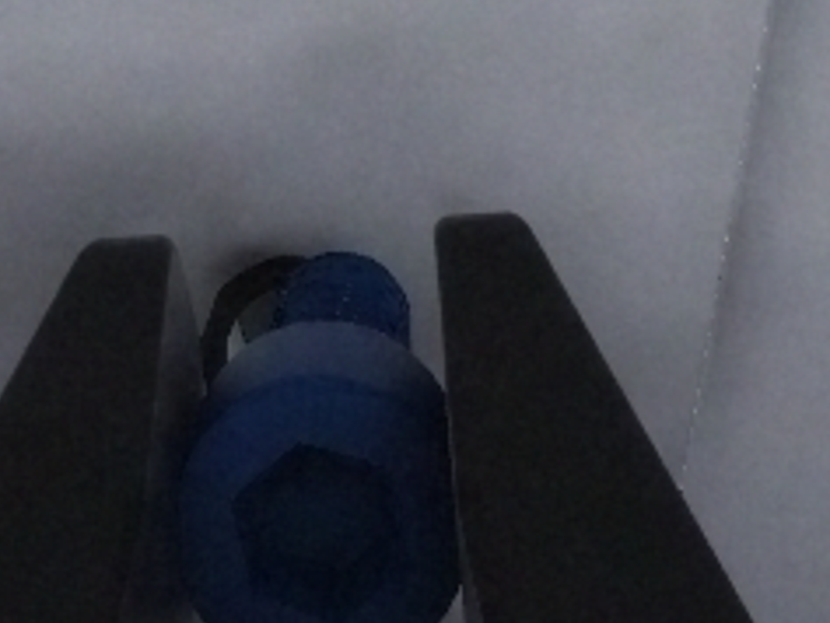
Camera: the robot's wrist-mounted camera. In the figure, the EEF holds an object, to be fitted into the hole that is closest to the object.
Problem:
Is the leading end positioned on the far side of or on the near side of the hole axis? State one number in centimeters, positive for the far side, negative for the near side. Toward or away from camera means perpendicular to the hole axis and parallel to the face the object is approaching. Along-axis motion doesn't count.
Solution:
-0.35
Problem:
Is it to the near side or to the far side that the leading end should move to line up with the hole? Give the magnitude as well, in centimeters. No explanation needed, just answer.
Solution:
0.35 cm to the far side
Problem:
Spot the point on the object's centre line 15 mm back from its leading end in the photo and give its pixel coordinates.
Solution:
(331, 414)
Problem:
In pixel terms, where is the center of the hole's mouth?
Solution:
(297, 358)
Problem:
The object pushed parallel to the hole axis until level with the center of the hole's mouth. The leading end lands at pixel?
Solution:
(342, 304)
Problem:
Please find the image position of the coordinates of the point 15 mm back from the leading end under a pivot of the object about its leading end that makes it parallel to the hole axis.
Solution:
(336, 417)
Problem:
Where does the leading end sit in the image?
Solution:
(341, 318)
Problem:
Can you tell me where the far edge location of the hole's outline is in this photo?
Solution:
(291, 432)
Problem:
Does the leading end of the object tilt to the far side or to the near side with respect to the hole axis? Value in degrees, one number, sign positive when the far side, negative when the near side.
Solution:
+1
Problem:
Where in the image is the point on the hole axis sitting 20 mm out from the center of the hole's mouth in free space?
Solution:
(279, 505)
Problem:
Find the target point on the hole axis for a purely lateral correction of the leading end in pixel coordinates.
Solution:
(295, 374)
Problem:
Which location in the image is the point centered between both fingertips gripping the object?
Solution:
(300, 286)
